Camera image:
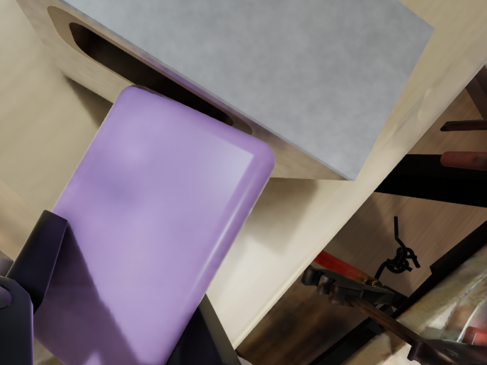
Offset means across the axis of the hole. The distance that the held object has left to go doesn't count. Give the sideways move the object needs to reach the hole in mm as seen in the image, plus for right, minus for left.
-17.9 mm
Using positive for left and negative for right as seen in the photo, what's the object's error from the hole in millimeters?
-17.9 mm
